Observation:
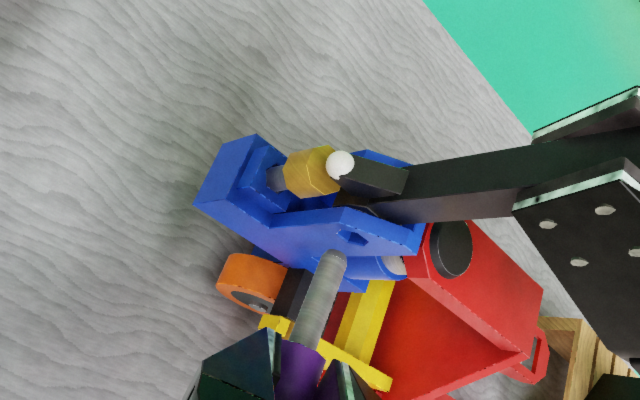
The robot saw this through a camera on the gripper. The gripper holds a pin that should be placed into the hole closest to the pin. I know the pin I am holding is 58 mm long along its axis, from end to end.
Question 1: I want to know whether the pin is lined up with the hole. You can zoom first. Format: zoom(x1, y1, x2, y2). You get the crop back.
zoom(230, 180, 410, 360)
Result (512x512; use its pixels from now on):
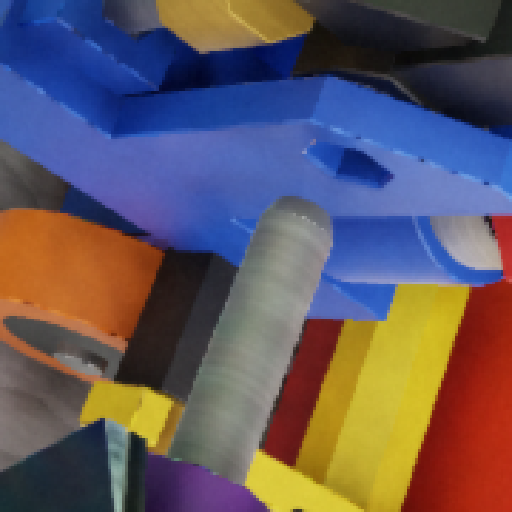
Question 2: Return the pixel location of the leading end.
[303, 210]
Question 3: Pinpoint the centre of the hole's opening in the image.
[347, 164]
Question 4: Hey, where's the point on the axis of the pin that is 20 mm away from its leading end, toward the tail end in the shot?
[236, 386]
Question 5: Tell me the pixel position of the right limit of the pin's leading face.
[336, 222]
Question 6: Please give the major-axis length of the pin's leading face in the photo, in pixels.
69
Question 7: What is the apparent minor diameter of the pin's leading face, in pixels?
27
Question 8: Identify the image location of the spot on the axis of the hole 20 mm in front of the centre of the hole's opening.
[281, 339]
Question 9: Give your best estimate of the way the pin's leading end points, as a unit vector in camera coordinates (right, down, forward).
[0.34, -0.82, 0.46]
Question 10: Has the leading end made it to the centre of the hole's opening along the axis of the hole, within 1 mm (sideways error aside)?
no
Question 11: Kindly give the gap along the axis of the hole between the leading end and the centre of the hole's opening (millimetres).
7
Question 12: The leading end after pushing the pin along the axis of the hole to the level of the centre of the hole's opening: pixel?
[325, 154]
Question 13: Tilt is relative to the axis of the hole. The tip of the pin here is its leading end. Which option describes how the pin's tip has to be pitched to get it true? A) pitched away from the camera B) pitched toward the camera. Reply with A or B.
B
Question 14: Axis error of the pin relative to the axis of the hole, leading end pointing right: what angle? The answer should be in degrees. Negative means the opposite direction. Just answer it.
0
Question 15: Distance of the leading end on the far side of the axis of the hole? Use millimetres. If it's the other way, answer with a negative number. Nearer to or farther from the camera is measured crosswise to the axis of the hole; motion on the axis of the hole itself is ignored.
0
